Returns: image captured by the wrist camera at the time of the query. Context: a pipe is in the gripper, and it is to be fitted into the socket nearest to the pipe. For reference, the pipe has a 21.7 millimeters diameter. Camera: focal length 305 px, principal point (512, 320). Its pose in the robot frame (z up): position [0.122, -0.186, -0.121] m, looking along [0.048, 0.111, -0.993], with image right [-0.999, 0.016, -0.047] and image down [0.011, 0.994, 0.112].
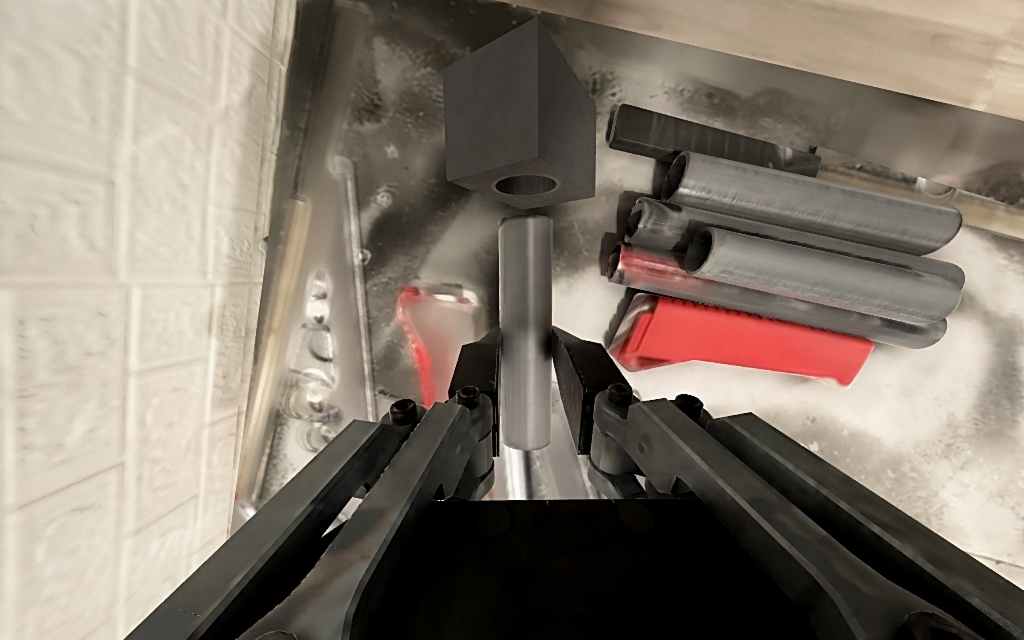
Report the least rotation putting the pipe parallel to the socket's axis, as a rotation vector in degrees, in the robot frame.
[-1, 0, 0]
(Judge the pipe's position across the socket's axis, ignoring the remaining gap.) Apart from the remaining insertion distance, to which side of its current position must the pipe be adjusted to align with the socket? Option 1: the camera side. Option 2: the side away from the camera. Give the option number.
2
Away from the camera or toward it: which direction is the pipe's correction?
Away from the camera.
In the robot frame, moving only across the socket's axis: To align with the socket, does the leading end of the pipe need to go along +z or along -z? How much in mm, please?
-z, 6.2 mm
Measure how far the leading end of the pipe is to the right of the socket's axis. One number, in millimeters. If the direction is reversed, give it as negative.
-0.3
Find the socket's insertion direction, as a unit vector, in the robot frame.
[0.00, -1.00, 0.00]
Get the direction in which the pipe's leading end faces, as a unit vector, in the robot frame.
[-0.01, -1.00, -0.03]
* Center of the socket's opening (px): (525, 186)
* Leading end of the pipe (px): (525, 221)
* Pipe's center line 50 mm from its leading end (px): (525, 343)
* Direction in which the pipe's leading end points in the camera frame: [-0.01, -1.00, -0.09]
